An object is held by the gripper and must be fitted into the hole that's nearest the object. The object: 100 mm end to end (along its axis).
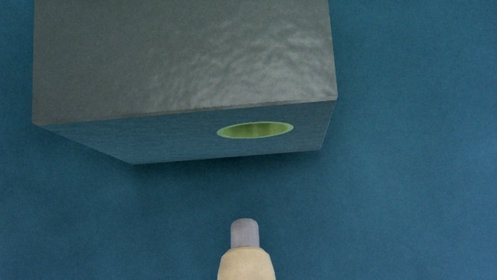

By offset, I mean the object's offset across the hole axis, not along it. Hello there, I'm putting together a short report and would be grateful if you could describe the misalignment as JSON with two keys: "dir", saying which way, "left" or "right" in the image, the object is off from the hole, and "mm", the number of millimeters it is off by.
{"dir": "left", "mm": 3.8}
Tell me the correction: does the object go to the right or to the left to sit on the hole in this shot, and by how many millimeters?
To the right, 3.8 millimeters
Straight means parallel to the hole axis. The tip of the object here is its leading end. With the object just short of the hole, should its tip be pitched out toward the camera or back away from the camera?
Out toward the camera
